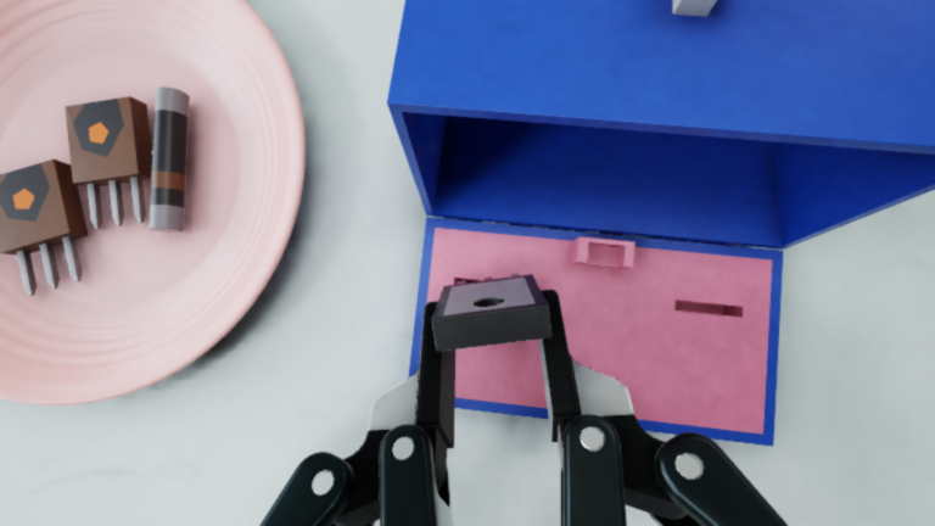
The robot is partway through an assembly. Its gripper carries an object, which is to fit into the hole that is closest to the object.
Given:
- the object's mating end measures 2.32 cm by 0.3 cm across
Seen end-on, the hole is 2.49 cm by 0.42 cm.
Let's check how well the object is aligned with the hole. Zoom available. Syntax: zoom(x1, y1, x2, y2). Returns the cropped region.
zoom(380, 160, 580, 360)
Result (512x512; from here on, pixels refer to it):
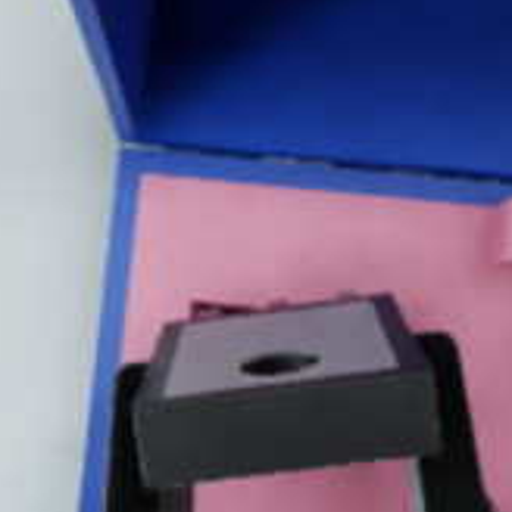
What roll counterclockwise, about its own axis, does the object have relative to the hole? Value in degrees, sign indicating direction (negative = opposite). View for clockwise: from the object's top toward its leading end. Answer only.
14
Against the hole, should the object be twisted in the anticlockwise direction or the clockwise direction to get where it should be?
clockwise
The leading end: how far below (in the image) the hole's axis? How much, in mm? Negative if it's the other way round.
-2.5
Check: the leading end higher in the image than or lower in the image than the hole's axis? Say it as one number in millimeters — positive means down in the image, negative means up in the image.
-2.5
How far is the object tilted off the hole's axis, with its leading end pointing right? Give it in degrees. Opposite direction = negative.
-1
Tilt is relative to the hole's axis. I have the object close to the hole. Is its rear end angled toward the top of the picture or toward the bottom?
Bottom
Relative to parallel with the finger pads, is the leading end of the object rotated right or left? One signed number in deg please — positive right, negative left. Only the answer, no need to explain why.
-3
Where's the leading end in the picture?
(278, 303)
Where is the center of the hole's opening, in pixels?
(270, 320)
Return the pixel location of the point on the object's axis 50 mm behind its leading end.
(285, 417)
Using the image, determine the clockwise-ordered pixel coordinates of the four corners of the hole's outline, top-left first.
(190, 298), (354, 315), (352, 343), (187, 326)
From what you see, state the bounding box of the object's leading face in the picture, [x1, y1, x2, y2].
[205, 287, 351, 319]
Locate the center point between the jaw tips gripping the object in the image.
(288, 384)
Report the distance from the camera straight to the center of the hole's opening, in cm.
16.2 cm
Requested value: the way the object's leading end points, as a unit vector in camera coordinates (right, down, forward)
[0.03, -0.20, 0.98]
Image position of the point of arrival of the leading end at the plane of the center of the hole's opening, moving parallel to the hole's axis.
(278, 304)
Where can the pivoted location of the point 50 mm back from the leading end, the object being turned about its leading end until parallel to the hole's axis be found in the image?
(278, 284)
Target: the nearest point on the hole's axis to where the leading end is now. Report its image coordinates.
(270, 320)
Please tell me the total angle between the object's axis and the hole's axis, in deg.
16 degrees
